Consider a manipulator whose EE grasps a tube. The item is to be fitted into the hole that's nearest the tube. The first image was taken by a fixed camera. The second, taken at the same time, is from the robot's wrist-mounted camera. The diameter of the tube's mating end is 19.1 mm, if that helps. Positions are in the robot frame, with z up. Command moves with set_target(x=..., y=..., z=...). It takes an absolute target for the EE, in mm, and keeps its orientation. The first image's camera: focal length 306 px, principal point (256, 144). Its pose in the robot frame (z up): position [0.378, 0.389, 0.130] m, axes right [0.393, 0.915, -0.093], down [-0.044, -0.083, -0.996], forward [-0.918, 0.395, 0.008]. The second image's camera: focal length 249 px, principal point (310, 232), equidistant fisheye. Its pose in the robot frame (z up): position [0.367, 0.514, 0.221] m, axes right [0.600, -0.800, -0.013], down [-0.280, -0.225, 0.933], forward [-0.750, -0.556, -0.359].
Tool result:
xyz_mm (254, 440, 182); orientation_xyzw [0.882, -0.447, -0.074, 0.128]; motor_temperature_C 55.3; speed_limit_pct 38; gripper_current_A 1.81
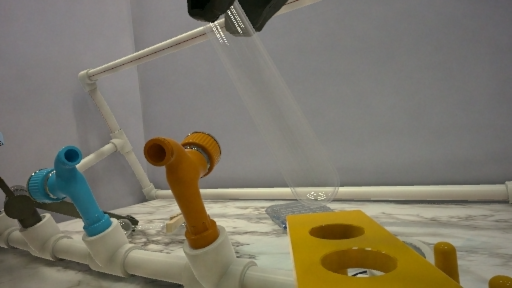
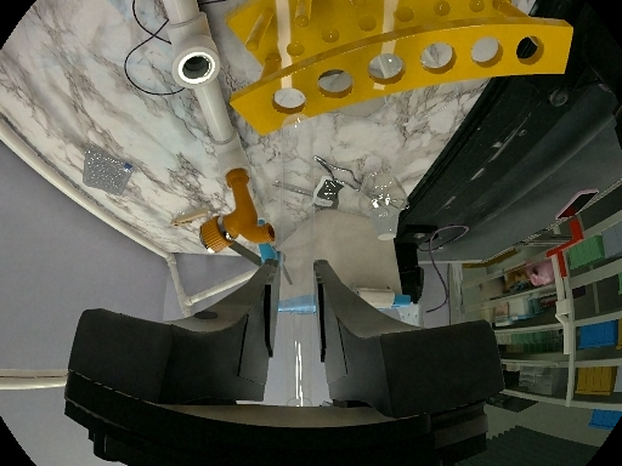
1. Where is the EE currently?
(254, 440, 182)

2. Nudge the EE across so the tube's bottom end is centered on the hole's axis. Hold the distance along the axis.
set_target(x=251, y=446, z=182)
